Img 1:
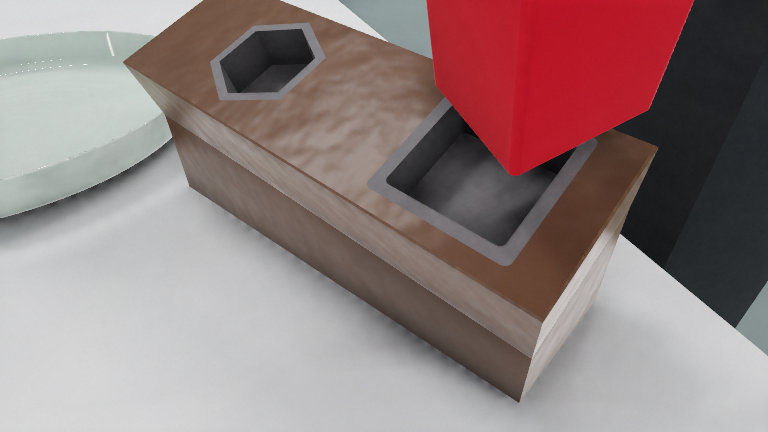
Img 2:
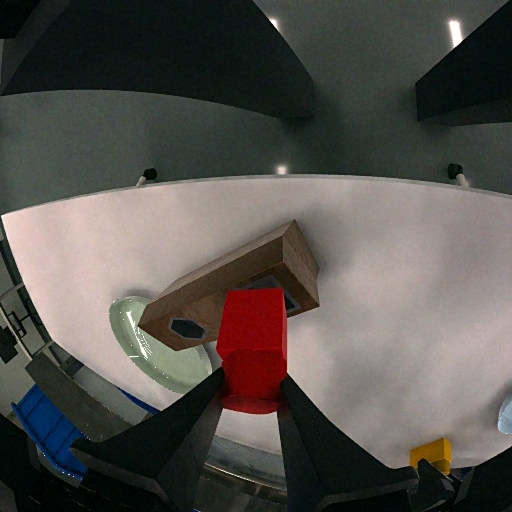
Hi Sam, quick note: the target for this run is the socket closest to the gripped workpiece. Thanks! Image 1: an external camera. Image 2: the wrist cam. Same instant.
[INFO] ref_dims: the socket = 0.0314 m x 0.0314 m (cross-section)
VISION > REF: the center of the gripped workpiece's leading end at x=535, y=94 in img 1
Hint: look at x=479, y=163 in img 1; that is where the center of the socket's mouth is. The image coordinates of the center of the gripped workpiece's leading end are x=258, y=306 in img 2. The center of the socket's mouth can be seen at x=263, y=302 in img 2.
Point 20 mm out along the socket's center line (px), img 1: x=478, y=98
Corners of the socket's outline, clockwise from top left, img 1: x=461, y=95, x=579, y=144, x=502, y=248, x=383, y=181
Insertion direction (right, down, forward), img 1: [0.18, 0.52, 0.83]
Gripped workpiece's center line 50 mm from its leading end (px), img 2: x=251, y=388
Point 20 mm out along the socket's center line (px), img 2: x=261, y=327
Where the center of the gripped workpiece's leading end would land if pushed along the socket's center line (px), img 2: x=260, y=289
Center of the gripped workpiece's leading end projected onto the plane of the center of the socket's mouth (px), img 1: x=529, y=139
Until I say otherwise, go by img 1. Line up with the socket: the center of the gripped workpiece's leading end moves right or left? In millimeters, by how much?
Left, 10.8 mm
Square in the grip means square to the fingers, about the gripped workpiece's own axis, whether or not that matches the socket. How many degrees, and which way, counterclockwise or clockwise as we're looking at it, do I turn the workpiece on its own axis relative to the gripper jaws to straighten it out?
12 degrees clockwise
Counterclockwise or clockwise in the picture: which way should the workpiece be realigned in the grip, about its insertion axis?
clockwise
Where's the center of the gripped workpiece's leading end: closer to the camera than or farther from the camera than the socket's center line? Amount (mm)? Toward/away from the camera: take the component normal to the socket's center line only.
Farther, 7.2 mm
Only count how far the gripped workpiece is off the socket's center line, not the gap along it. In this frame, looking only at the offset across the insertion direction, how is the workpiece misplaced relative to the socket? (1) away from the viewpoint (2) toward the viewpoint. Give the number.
1
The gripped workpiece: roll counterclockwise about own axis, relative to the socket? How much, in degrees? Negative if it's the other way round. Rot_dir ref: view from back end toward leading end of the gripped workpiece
-25
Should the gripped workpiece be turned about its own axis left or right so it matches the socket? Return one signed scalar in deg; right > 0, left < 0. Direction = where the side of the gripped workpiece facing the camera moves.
25
